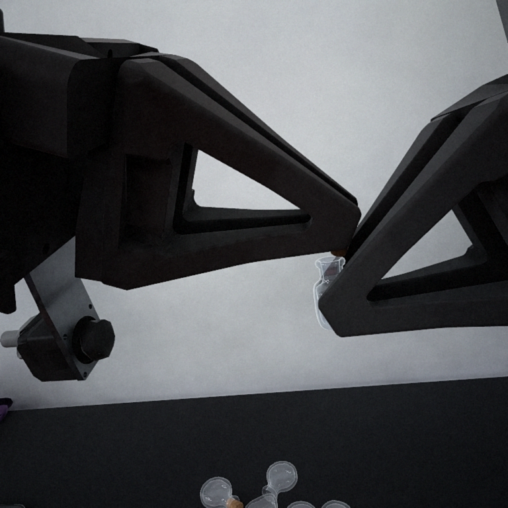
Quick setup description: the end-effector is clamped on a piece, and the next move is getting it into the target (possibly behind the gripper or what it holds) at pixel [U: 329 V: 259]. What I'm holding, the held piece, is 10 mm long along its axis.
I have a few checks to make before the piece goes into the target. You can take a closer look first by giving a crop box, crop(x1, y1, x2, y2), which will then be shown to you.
crop(280, 210, 380, 310)
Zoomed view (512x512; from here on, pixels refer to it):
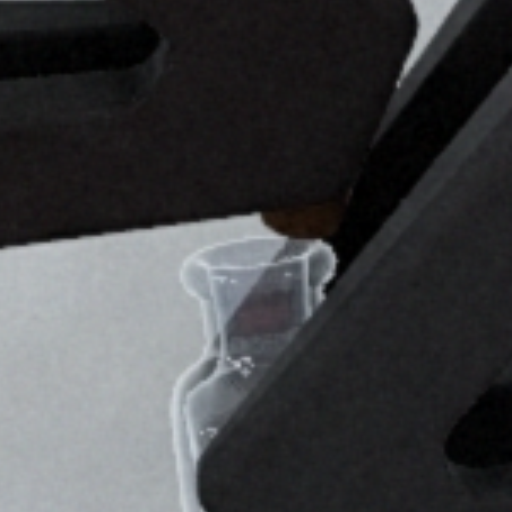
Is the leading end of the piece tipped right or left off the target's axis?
Left
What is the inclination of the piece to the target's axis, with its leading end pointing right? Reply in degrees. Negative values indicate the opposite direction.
-13.4
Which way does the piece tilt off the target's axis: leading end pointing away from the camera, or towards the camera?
Away
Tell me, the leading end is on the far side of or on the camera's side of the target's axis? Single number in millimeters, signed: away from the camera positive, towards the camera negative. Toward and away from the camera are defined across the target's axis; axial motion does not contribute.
1
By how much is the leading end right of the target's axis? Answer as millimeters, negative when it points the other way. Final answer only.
3
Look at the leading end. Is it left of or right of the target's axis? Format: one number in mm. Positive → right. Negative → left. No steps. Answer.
3
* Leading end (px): (297, 231)
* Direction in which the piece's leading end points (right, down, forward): [-0.07, 0.94, 0.32]
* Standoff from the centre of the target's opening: 1 mm
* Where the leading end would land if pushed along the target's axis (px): (299, 247)
